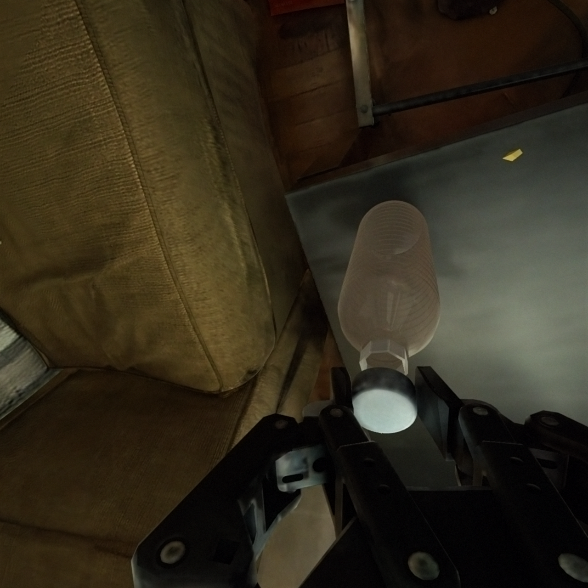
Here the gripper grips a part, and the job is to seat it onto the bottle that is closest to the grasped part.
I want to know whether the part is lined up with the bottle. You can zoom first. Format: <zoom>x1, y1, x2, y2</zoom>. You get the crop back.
<zoom>330, 330, 430, 430</zoom>
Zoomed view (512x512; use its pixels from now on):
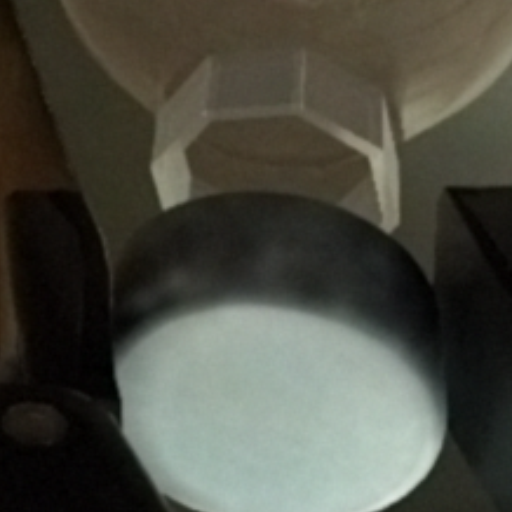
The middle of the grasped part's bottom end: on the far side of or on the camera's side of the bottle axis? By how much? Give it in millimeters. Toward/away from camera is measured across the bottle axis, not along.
camera's side, 1.9 mm
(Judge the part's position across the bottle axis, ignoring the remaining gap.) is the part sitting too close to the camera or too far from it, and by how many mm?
too close to the camera, 1.9 mm
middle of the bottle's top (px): (273, 195)
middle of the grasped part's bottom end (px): (267, 310)
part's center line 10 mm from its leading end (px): (264, 395)
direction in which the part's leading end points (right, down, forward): [0.23, -0.51, 0.83]
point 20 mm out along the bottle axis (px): (266, 345)
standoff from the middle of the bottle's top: 17.6 mm
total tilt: 1°
